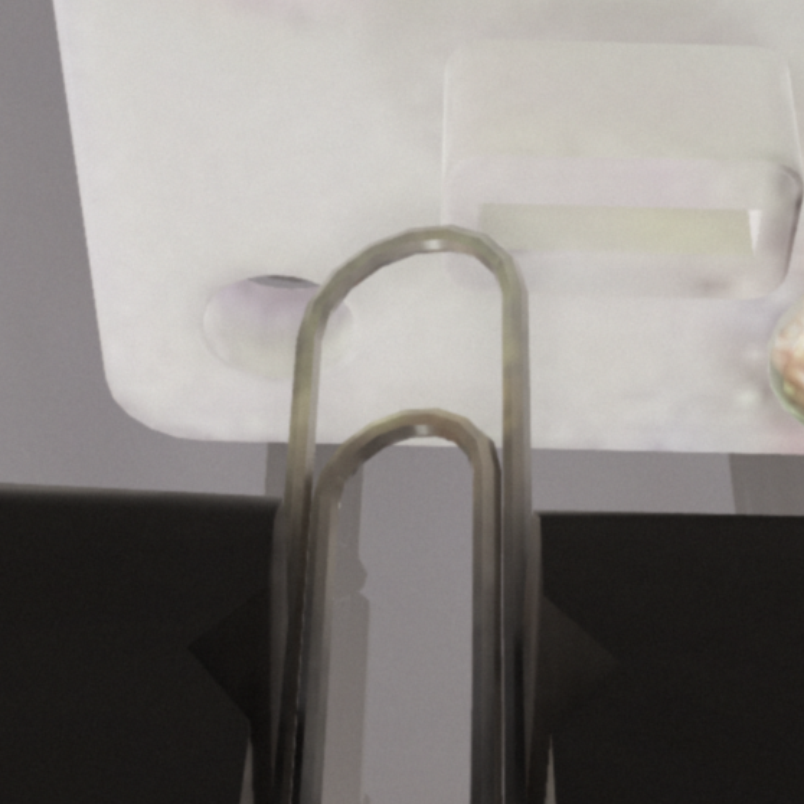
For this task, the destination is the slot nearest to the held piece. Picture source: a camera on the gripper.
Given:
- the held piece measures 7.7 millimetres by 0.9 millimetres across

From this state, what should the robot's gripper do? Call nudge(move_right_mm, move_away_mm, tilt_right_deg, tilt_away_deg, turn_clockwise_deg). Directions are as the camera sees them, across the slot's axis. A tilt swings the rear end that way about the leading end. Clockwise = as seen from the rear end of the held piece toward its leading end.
nudge(6.9, 4.0, 0, 0, 20)
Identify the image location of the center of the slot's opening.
[619, 232]
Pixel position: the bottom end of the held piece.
[414, 231]
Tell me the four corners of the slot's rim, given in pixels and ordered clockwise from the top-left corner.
[481, 205], [761, 212], [753, 258], [479, 251]
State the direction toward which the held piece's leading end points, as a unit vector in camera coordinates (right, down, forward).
[0.01, -0.74, 0.67]
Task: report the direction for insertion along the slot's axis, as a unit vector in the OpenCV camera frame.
[0.01, -0.74, 0.67]
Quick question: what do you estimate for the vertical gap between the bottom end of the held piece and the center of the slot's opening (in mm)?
4 mm
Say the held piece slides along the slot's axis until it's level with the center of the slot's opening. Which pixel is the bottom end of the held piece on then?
[416, 152]
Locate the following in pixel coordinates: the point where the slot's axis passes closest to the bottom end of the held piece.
[624, 310]
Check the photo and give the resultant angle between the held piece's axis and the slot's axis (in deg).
0°
